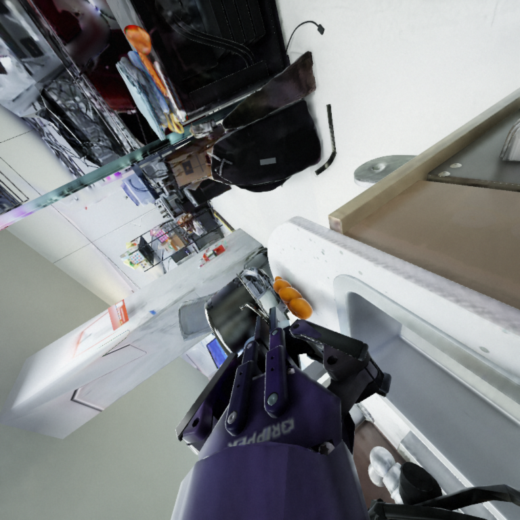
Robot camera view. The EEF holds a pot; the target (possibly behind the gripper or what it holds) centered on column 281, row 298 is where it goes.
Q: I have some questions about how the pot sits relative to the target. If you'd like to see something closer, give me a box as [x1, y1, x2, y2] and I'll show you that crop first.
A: [210, 250, 330, 370]
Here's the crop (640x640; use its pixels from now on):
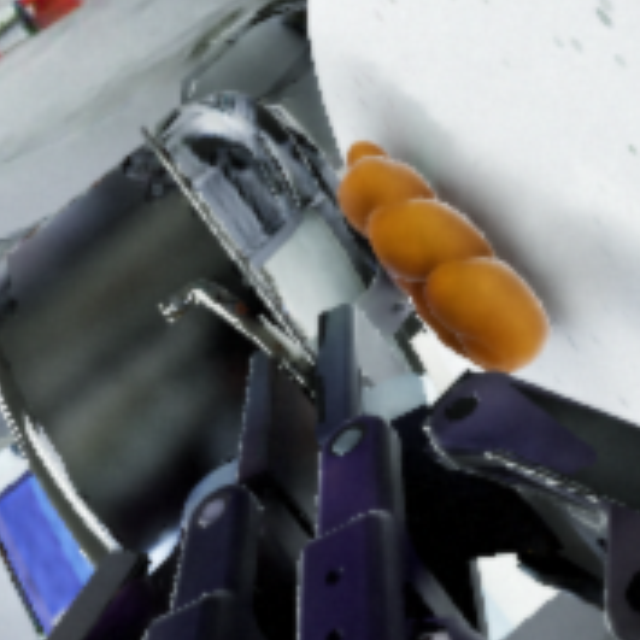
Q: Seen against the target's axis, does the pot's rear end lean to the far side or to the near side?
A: far side
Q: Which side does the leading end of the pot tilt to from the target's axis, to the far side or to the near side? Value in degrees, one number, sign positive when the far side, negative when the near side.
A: -3
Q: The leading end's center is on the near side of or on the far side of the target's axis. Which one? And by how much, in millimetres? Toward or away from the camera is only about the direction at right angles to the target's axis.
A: Hard to tell from this view: probably between 16.0 mm to the near side and 7.0 mm to the far side. A closer look or another angle would help.
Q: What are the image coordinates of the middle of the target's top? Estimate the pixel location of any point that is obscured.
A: (383, 260)
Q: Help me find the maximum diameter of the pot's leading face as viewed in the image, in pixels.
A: 543 px
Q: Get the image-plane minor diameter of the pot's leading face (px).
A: 12 px
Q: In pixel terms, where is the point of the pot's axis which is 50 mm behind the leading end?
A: (133, 456)
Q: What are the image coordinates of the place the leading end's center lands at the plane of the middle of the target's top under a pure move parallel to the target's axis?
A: (387, 265)
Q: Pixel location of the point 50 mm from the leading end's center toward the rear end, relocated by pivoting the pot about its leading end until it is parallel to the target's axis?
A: (130, 454)
